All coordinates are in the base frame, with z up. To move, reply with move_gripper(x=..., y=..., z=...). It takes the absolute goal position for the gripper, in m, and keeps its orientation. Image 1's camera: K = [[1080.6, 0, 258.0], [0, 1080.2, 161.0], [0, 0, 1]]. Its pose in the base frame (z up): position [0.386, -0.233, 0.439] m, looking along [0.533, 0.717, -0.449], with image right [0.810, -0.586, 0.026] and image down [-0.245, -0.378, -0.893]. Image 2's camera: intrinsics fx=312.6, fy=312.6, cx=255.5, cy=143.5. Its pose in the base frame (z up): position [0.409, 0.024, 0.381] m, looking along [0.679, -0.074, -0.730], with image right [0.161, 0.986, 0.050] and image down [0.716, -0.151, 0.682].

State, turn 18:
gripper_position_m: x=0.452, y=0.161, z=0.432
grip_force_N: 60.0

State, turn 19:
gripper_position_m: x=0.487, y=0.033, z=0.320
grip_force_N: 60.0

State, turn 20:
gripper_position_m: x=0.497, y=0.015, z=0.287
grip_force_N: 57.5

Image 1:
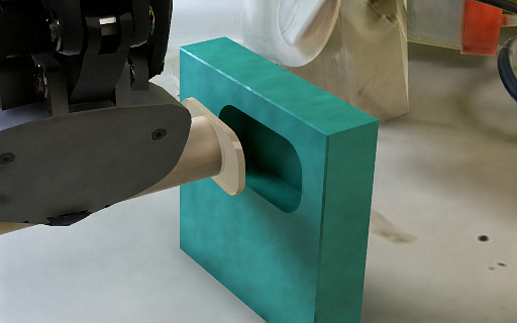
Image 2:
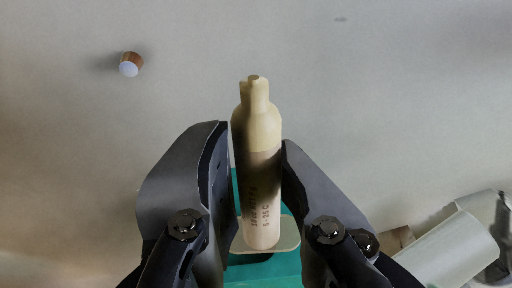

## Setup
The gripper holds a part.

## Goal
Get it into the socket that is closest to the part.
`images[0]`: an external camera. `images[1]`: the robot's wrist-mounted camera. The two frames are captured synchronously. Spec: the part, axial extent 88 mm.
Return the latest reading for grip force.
57.5 N

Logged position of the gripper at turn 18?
x=0.452, y=0.161, z=0.432
